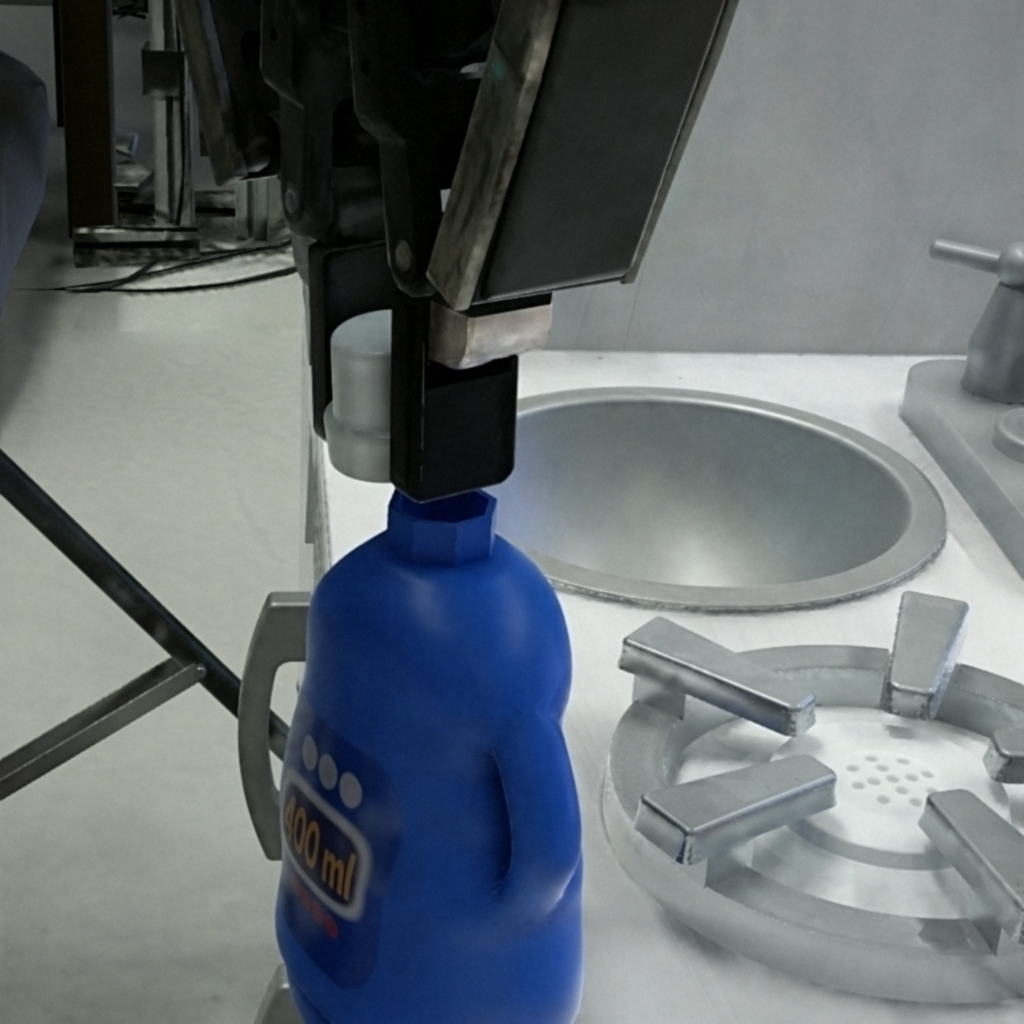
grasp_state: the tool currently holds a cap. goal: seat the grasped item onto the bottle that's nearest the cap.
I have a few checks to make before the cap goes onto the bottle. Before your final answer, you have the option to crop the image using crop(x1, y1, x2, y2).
crop(260, 270, 560, 570)
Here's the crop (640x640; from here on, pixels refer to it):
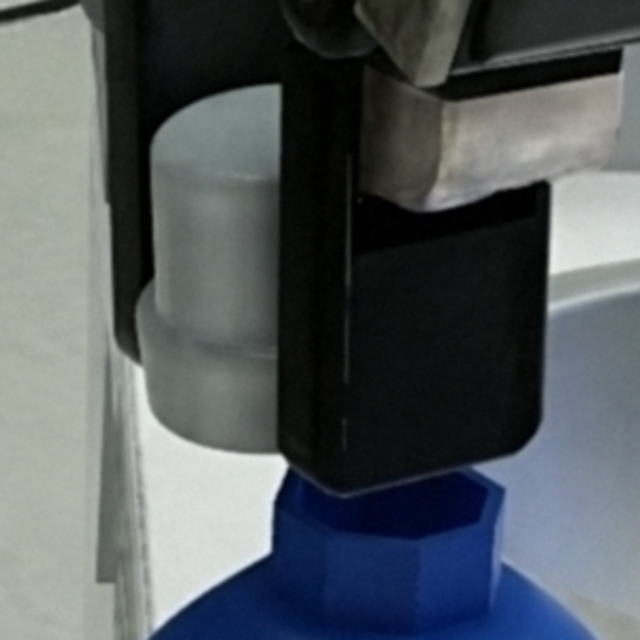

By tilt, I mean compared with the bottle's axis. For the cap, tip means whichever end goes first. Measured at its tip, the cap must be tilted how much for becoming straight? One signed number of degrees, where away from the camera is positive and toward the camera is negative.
-5°

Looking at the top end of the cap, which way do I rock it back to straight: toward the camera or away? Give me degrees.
Away from the camera, 5°

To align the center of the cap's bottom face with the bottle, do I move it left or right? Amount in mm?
Right, 8 mm

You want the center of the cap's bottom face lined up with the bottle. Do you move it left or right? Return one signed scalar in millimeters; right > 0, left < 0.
+8

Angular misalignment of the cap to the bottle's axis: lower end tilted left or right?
Right

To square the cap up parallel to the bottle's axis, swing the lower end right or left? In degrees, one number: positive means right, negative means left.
-7

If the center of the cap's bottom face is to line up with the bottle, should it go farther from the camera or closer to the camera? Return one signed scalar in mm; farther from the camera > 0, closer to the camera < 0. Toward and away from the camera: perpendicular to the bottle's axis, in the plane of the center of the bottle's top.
-7

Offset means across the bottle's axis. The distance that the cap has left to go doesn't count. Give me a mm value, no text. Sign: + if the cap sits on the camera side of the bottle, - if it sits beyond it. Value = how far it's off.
-7
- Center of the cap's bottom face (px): (296, 386)
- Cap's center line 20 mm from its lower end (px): (273, 170)
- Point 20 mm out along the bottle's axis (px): (400, 270)
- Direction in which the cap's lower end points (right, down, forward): [0.07, 0.86, 0.50]
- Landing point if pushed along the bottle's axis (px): (294, 455)
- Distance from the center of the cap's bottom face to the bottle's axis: 11 mm
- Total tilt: 9 degrees
